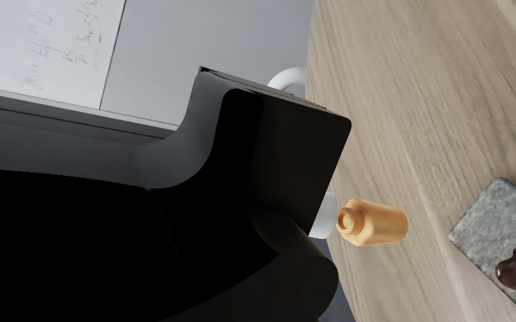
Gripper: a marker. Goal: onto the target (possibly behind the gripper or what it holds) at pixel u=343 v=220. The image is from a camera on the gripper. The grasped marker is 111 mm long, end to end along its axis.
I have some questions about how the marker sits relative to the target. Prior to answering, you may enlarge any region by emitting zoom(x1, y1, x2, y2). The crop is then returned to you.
zoom(270, 150, 370, 250)
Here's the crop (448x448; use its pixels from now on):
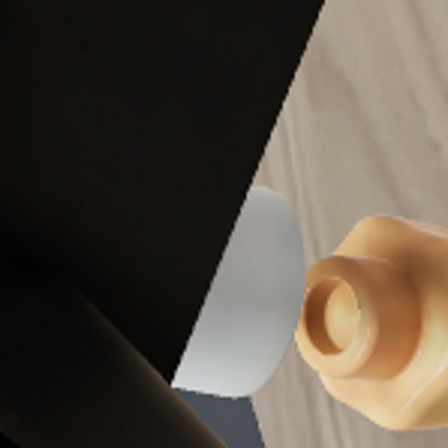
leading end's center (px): (248, 291)
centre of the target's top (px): (330, 315)
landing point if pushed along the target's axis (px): (359, 301)

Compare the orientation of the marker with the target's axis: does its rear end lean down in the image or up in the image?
up

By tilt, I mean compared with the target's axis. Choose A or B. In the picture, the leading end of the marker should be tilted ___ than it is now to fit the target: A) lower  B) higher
B

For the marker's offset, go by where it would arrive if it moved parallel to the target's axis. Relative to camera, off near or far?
Near

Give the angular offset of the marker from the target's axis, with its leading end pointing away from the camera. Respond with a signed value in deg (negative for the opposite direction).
-10.0
